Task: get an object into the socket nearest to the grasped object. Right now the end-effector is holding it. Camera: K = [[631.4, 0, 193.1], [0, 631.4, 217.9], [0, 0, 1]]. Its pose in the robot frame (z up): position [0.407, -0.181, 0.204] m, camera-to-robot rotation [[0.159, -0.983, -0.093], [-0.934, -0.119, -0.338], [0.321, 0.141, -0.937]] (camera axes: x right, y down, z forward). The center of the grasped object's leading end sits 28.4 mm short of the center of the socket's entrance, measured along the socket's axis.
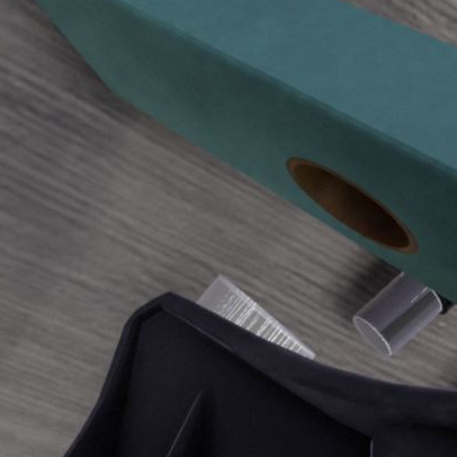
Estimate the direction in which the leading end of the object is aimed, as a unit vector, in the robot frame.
[0.86, -0.51, 0.08]

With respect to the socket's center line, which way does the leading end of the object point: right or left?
Right

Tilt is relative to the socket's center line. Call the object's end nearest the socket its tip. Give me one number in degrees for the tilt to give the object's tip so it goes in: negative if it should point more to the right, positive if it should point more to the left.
+3°

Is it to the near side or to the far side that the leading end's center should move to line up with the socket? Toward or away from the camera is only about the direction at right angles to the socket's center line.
Near side

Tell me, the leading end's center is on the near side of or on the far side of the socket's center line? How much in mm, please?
Far side, 1.7 mm

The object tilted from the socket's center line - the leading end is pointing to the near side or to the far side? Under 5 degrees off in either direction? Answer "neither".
neither

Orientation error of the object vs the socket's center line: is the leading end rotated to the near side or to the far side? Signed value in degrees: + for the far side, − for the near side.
-4

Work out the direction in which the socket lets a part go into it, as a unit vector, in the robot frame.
[0.86, -0.51, 0.00]

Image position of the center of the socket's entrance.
x=349, y=206

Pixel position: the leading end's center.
x=267, y=313

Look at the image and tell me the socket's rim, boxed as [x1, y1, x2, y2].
[293, 163, 409, 247]

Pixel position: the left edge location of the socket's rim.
x=293, y=167

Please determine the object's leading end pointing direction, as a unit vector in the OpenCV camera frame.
[0.64, -0.77, 0.02]

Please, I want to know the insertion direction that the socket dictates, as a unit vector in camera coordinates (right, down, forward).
[0.61, -0.79, 0.09]

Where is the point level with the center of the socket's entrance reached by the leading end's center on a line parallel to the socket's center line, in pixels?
x=346, y=207

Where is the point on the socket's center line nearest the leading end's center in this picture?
x=268, y=314
